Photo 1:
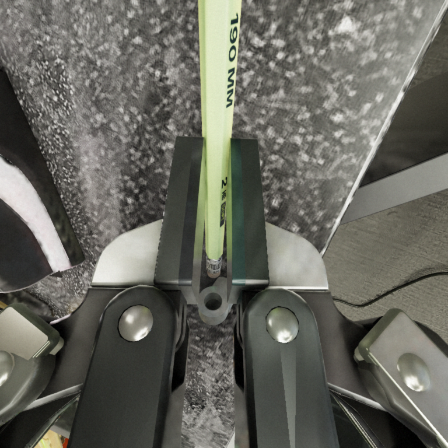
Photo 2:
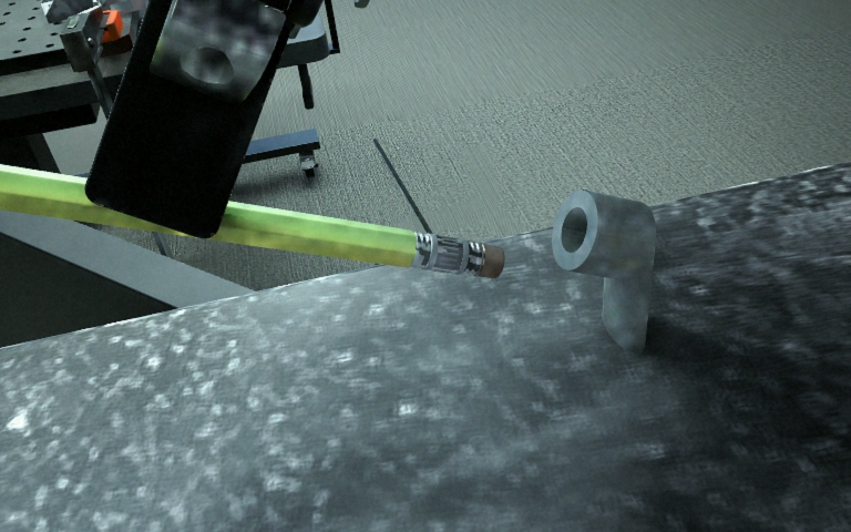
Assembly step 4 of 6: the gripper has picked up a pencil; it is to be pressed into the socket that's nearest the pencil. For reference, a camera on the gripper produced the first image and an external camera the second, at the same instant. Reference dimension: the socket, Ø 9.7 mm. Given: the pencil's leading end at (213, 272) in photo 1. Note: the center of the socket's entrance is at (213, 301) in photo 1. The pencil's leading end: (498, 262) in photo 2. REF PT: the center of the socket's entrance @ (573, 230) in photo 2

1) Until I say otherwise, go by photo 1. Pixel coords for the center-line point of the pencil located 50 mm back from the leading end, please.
(215, 206)
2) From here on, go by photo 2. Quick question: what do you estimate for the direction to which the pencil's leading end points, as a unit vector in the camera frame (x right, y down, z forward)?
[0.93, 0.13, 0.35]
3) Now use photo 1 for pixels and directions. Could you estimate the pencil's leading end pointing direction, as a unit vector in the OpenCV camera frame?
[-0.04, 0.62, 0.78]
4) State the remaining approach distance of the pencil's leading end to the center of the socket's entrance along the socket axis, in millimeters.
16 mm
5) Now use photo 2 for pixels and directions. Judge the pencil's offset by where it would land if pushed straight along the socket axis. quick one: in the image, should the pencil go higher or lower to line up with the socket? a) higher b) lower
a
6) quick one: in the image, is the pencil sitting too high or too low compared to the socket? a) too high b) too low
b
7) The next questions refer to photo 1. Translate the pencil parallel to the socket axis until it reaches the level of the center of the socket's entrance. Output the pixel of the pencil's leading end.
(214, 284)
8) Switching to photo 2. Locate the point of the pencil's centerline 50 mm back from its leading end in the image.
(254, 225)
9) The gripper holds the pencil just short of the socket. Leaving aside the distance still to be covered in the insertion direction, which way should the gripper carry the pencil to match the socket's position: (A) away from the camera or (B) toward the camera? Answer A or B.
B
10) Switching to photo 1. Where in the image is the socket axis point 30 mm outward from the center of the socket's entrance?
(212, 277)
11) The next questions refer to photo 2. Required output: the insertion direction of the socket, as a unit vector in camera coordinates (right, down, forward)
[0.92, 0.15, 0.37]
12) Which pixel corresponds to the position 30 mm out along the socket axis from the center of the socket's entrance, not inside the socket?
(444, 205)
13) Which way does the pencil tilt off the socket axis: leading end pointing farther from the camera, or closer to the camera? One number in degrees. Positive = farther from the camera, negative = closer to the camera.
-1
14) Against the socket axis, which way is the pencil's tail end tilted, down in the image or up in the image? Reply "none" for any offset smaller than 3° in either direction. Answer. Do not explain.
none
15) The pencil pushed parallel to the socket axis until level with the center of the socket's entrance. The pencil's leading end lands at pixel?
(562, 273)
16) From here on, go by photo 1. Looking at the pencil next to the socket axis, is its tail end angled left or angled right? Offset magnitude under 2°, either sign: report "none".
none
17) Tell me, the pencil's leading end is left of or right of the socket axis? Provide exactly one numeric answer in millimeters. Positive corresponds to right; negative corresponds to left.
1
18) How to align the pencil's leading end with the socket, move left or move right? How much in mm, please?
left, 1 mm
